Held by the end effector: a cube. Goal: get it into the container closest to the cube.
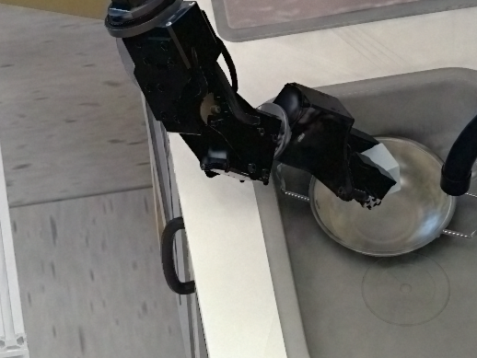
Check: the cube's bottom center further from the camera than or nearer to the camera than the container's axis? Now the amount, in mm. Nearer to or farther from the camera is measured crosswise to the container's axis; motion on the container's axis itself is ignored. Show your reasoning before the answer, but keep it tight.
Bottom at [377, 185], container at [382, 193]
Gap along the axis ≈ 17.6 mm
Pushed straight in, it lands at [377, 200]
Its miss has a component of 7.3 px nearer to the camera
Scale that way ≈ 1.23 px/mm
Offset = 7.3 / 1.23 = 5.9 mm
Answer: 5.9 mm nearer

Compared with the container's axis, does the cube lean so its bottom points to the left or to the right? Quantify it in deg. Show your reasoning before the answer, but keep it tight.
Bottom at [377, 185]
20 mm back along its center line: [375, 164]
If it were straight, that would be at [378, 168]
The difference has a component of 3.0 px to the left
At about 1.53 px/mm, that's 3.0 / 1.53 = 2.0 mm
Its back end leans asin(2.0 / 20) = 6° that way, so its bottom points to the right
Answer: 6° right

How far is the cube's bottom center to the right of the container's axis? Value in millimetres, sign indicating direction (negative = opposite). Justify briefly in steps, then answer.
Bottom at [377, 185], container at [382, 193]
Gap along the axis ≈ 17.6 mm
Pushed straight in, it lands at [377, 200]
Its miss has a component of 5.2 px to the left
Scale that way ≈ 1.5 px/mm
Offset = 5.2 / 1.5 = 3.5 mm
Answer: -3.5

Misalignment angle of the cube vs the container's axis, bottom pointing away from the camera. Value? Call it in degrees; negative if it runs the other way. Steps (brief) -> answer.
Bottom at [377, 185]
20 mm back along its center line: [375, 164]
If it were straight, that would be at [378, 168]
The difference has a component of 4.1 px further from the camera
At about 1.24 px/mm, that's 4.1 / 1.24 = 3.3 mm
Its back end leans asin(3.3 / 20) = 9° that way, so its bottom points nearer to the camera
Answer: -9

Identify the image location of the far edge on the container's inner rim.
[384, 138]

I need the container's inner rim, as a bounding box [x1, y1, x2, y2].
[314, 138, 451, 250]

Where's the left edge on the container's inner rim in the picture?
[313, 191]

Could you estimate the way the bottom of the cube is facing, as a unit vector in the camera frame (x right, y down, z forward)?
[0.13, 0.72, 0.68]
